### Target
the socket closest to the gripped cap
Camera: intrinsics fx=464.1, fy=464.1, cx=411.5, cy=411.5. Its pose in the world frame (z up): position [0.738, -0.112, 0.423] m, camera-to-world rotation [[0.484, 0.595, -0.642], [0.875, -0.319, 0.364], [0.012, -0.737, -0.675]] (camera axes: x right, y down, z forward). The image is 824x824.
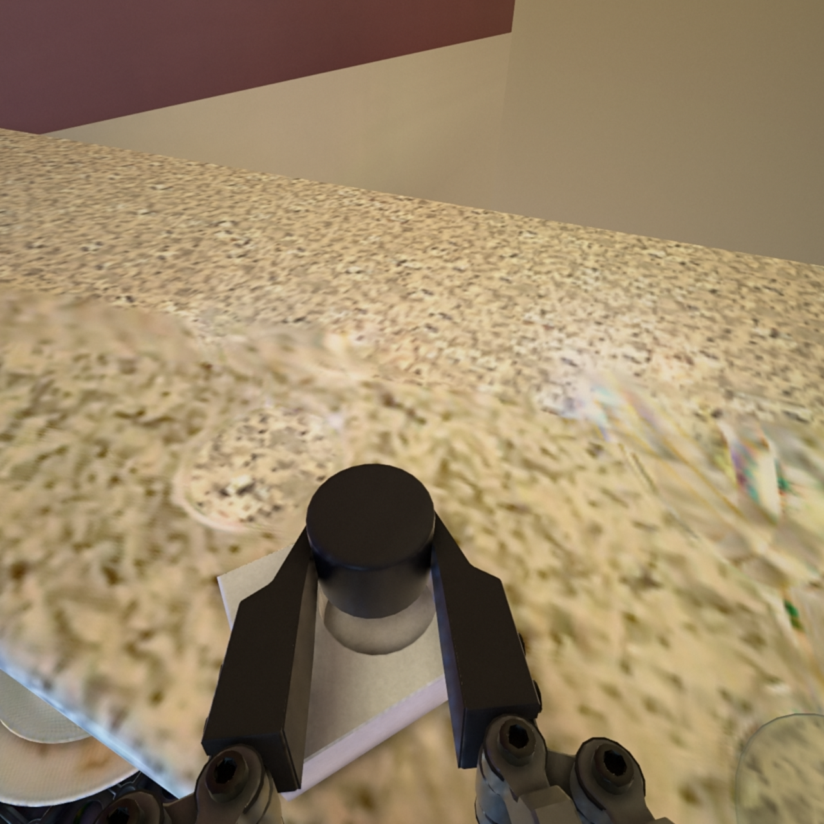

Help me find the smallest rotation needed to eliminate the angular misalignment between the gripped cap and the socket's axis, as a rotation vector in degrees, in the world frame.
[1, 1, 0]
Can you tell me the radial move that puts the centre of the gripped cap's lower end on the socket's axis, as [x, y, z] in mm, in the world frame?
[0.2, 0.5, 0.0]
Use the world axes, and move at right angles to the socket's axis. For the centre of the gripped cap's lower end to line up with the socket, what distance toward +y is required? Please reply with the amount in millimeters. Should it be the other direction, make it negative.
+0.5
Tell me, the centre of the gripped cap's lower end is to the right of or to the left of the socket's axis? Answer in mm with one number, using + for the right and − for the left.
-0.5
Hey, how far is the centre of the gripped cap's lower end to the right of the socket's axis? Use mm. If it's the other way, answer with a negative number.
-0.5
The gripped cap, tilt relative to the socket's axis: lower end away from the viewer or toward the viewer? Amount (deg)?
toward, 1°
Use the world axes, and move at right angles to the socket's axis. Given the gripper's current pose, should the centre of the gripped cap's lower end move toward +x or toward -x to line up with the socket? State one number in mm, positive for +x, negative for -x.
+0.2
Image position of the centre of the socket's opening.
(378, 591)
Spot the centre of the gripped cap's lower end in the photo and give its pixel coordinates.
(374, 562)
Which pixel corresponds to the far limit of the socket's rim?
(374, 539)
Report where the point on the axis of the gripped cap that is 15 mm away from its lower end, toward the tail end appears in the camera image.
(372, 530)
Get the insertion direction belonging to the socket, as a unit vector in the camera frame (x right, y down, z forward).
[-0.01, 0.74, 0.68]
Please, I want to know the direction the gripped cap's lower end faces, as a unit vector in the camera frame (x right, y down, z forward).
[-0.01, 0.75, 0.66]
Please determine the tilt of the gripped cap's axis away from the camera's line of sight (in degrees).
31°
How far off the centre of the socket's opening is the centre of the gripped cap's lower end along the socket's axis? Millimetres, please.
17.0 mm
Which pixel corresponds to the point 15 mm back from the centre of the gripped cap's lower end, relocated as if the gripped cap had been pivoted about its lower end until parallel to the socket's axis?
(372, 531)
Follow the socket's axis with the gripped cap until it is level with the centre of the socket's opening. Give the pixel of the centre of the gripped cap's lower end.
(377, 592)
